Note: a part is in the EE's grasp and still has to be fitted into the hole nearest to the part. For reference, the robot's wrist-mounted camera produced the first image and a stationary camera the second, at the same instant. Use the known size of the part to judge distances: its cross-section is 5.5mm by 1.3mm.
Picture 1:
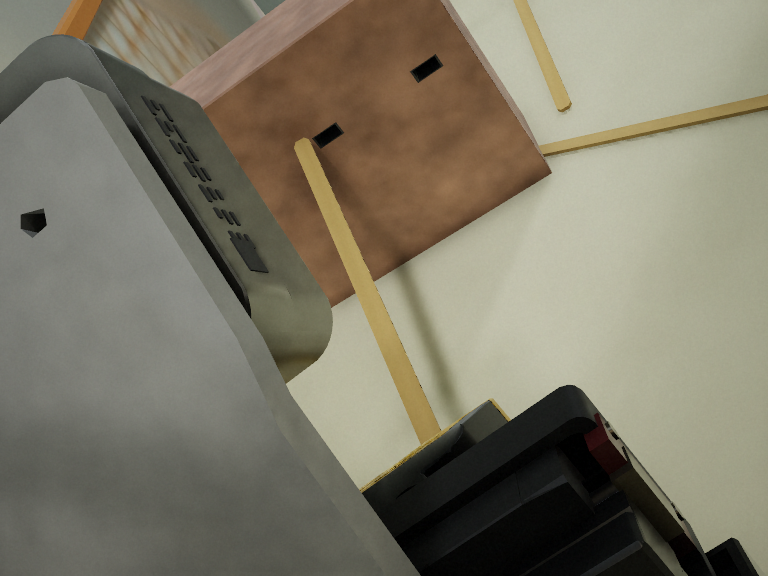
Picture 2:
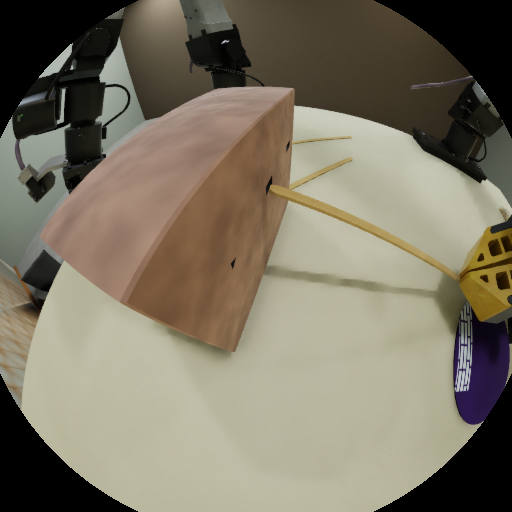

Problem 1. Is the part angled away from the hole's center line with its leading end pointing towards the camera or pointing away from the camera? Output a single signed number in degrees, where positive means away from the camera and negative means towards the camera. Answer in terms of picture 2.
-15

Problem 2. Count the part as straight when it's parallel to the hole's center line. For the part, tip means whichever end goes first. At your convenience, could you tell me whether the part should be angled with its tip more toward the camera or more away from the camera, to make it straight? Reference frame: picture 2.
Away

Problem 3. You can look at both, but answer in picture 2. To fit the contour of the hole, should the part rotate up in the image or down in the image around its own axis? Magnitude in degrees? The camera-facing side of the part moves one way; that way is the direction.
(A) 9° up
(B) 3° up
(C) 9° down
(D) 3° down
C

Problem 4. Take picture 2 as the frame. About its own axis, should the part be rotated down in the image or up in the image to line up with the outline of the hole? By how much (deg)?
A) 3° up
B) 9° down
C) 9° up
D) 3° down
B

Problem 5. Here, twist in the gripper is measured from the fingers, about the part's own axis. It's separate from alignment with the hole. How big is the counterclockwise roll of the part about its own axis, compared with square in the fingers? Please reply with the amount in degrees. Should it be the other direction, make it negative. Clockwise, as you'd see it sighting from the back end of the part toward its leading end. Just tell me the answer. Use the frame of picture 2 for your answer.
-11

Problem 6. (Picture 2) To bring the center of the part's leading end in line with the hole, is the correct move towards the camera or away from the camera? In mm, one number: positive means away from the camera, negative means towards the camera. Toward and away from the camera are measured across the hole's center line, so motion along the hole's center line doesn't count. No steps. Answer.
8.9

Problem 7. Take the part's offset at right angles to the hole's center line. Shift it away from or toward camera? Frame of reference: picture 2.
Away

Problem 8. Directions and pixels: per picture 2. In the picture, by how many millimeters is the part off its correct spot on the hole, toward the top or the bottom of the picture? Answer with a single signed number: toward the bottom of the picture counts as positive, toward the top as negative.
+1.3 mm

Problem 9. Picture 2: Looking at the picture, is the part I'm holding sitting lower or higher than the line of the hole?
lower

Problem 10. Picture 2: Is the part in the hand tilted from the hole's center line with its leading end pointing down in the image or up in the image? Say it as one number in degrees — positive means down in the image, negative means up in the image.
-8

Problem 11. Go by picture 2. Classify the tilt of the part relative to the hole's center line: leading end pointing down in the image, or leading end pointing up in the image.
up
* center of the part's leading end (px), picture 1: (300, 141)
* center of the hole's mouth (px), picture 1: (328, 135)
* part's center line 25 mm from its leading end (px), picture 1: (321, 188)
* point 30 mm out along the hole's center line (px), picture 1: (331, 180)
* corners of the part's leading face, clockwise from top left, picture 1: (293, 143), (306, 136), (307, 138), (295, 146)
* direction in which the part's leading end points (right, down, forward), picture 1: [-0.31, -0.68, 0.66]
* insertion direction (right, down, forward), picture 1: [-0.08, -0.58, 0.81]
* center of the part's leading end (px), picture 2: (269, 188)
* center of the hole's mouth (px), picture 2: (269, 184)
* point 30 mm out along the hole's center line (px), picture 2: (342, 200)
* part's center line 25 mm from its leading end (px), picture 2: (331, 210)
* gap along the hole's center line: 2.3 mm
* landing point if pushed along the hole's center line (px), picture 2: (263, 187)
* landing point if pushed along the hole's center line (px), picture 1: (300, 138)

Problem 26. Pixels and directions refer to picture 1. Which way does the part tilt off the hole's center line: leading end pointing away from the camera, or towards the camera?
towards
